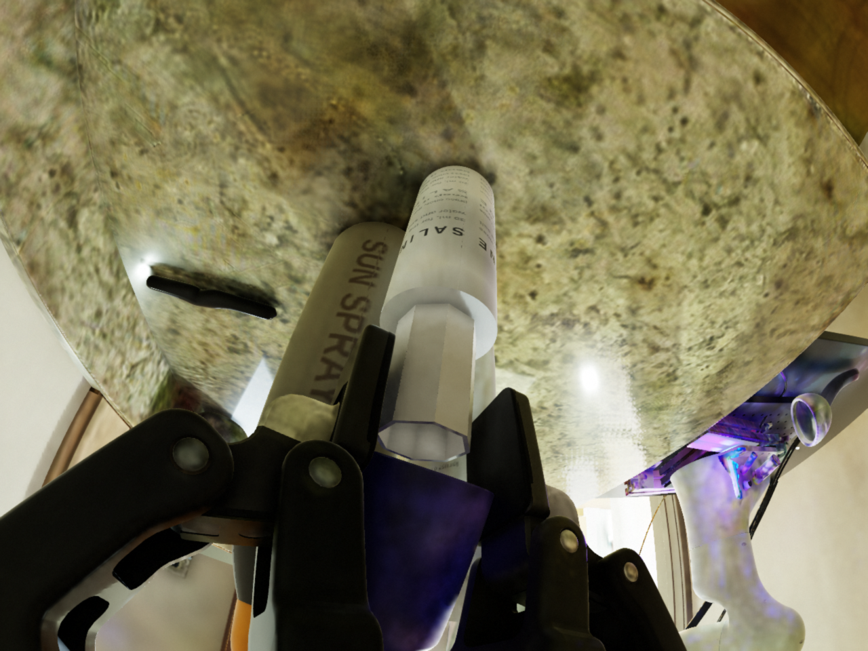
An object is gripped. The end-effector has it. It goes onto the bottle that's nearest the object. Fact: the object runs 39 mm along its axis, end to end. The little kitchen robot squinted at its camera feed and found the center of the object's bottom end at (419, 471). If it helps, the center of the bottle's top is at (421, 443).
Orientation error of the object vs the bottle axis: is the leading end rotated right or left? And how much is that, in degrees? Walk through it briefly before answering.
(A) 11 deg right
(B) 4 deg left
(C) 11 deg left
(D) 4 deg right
Leading end at (419, 471)
30 mm back along its center line: (377, 590)
If it were straight, that would be at (401, 601)
The difference has a component of 27.0 px left
At about 4.76 px/mm, that's 27.0 / 4.76 = 5.7 mm
Its rear end leans asin(5.7 / 30) = 11° that way, so its leading end points right
=> A

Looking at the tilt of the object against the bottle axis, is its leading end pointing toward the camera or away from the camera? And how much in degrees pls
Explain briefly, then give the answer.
If it were straight, the object would be seen about 70° from end-on
It's seen about 87° from end-on
Its rear end leans 87 - 70 = 17° away from the camera, so its leading end points toward the camera
=> toward, 17 deg

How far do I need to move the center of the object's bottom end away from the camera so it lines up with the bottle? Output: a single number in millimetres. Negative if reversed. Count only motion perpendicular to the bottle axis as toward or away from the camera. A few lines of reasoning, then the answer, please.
Leading end at (419, 471), bottle at (421, 443)
Gap along the axis ≈ 7.3 mm
Pushed straight on, it lands at (423, 443)
Its miss has a component of 0.4 px toward the camera
Scale that way ≈ 1.74 px/mm
Offset = 0.4 / 1.74 = 0.2 mm
=> 0.2

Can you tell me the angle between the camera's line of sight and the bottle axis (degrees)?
65 deg
